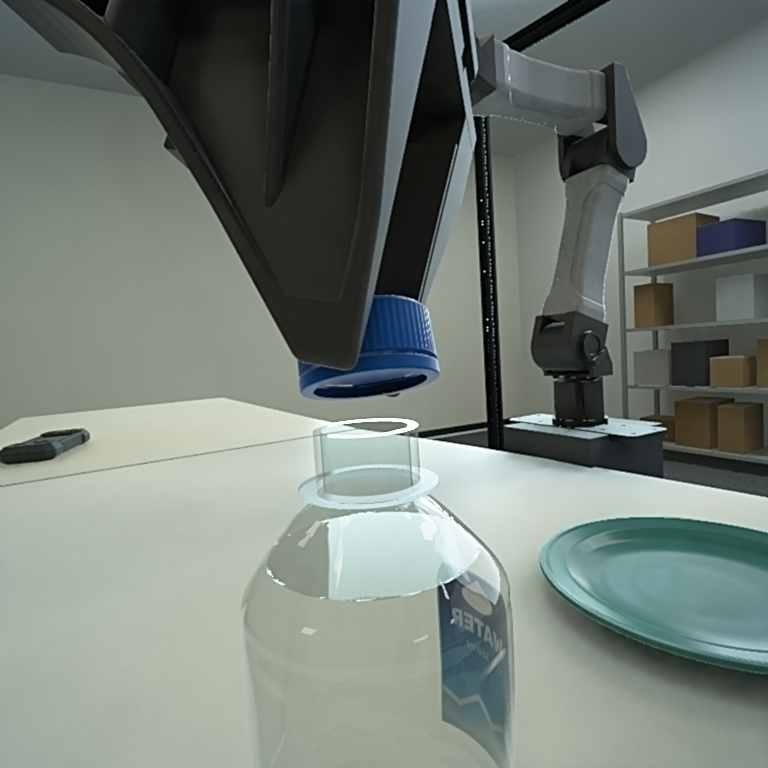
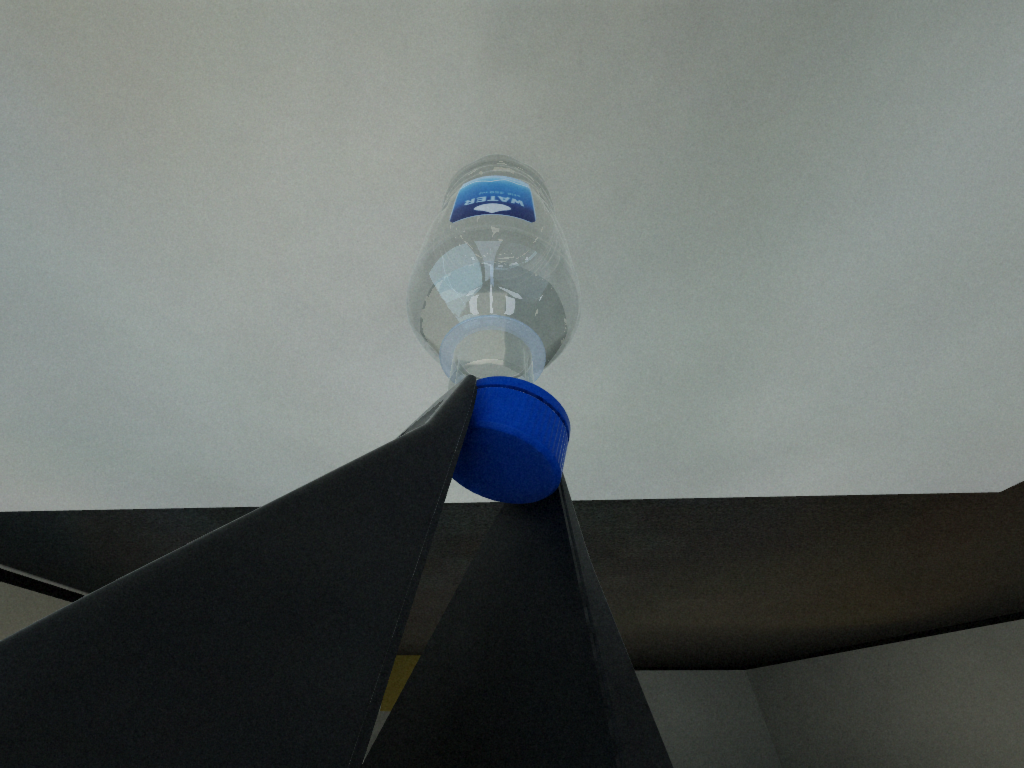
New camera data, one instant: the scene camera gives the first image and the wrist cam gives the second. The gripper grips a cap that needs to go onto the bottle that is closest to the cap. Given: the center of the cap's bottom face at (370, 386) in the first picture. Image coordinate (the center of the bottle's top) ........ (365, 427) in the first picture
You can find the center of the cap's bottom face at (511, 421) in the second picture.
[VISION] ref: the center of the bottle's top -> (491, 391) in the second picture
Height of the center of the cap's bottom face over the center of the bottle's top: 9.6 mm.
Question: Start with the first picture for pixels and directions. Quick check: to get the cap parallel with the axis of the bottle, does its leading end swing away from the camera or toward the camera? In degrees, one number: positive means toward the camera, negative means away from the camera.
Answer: -15.2

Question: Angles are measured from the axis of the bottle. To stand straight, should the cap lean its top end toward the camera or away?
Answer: toward

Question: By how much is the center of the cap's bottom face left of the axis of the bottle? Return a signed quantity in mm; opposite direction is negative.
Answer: -2

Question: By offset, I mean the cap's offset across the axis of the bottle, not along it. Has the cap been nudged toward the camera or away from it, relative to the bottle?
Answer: Toward it

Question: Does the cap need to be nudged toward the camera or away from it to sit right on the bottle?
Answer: Away from it
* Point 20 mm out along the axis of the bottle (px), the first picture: (359, 339)
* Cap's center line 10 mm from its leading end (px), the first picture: (364, 342)
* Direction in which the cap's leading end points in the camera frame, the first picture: [0.14, 0.97, -0.19]
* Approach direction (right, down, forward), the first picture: [0.06, 1.00, 0.07]
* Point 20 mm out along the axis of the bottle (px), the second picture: (488, 453)
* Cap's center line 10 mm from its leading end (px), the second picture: (501, 451)
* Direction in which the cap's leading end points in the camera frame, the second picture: [0.25, -0.64, 0.73]
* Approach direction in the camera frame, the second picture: [-0.01, -0.71, 0.70]
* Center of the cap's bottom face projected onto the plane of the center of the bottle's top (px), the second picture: (511, 393)
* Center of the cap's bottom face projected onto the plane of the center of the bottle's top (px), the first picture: (373, 430)

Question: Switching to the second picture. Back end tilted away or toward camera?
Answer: toward

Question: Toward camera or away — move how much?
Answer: 1 mm toward the camera.

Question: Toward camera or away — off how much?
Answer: 1 mm away from the camera.
